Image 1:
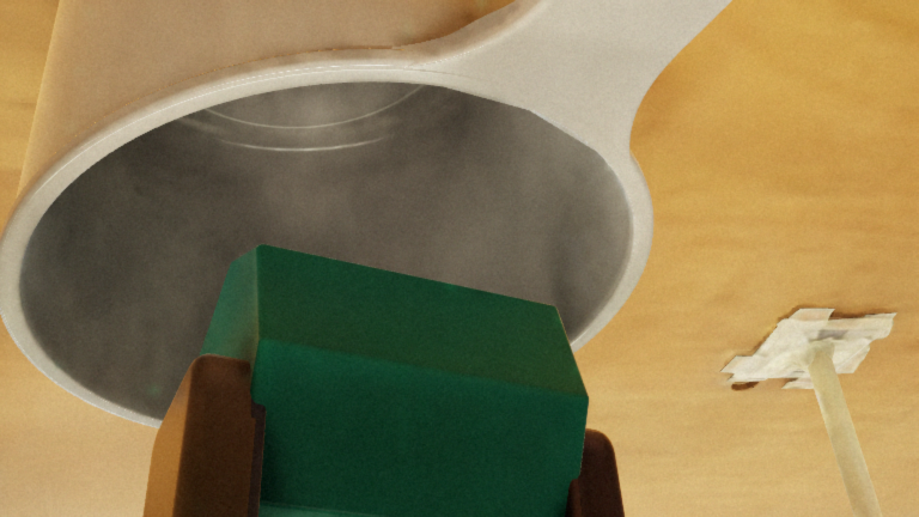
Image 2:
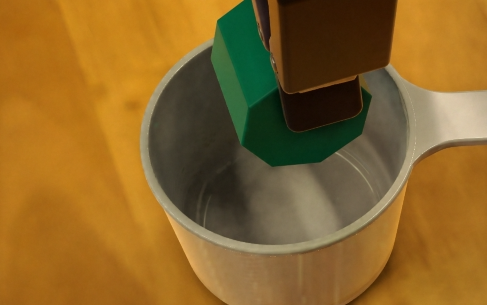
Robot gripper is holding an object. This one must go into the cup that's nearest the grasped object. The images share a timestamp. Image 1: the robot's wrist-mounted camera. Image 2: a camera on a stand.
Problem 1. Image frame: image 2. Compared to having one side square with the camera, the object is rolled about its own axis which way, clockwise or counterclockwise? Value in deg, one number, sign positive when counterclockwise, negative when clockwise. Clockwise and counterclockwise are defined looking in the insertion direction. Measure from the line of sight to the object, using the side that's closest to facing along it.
26
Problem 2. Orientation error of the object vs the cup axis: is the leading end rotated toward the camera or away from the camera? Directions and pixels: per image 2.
Toward
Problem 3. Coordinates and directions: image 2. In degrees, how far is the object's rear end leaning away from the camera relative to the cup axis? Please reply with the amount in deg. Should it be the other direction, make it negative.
10
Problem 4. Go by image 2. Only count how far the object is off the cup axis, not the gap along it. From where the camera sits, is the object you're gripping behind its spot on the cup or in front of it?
In front
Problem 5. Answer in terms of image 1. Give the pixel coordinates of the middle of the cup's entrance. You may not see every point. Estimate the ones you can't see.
(341, 297)
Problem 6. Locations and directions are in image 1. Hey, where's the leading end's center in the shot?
(354, 333)
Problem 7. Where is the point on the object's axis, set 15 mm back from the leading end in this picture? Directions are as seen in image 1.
(367, 414)
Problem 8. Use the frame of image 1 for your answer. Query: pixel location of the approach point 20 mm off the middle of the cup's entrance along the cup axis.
(359, 430)
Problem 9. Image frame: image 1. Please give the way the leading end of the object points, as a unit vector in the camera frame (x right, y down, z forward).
[-0.18, -0.60, 0.78]
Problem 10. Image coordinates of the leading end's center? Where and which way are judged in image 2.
(279, 121)
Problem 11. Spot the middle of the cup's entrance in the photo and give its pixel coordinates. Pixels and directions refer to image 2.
(277, 129)
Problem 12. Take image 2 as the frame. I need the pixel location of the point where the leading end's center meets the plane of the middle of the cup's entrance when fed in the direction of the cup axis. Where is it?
(280, 131)
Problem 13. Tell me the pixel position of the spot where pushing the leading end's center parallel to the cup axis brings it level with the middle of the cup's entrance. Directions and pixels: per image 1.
(349, 296)
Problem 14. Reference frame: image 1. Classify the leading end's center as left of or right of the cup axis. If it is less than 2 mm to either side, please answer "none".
none
